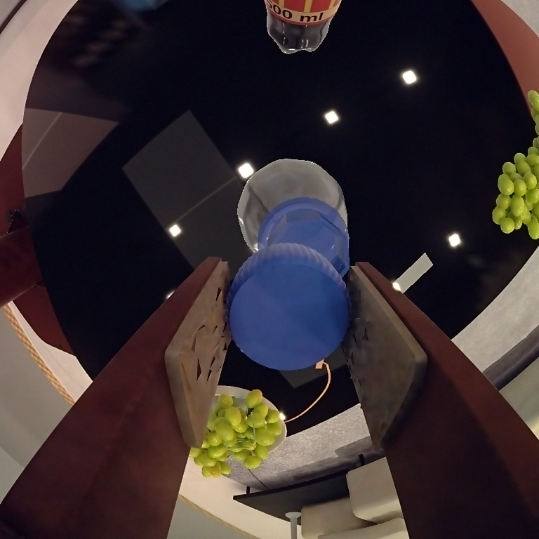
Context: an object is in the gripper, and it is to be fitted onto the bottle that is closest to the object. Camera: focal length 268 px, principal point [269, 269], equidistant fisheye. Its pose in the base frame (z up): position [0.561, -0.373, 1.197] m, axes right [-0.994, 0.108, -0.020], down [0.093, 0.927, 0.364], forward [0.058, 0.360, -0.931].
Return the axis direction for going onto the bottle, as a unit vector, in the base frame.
[0.00, 0.00, -1.00]
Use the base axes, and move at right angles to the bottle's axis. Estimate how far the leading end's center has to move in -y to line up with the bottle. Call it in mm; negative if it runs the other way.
8.3
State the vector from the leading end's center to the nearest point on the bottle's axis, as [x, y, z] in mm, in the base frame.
[-7.6, -8.3, 0.0]
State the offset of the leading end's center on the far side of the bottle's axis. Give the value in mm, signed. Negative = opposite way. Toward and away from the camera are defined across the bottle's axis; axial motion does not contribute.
7.4
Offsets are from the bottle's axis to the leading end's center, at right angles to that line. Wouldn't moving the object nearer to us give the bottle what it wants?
Yes
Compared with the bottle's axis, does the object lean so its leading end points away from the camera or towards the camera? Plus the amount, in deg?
Away, 6°
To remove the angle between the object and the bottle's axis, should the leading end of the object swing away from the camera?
No
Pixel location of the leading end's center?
[286, 296]
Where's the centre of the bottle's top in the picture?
[309, 259]
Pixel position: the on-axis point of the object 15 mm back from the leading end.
[289, 320]
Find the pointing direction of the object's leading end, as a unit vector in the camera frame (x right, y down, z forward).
[0.02, -0.27, 0.96]
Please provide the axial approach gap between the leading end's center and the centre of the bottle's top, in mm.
5.5 mm
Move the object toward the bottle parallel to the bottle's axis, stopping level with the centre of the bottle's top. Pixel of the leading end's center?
[285, 287]
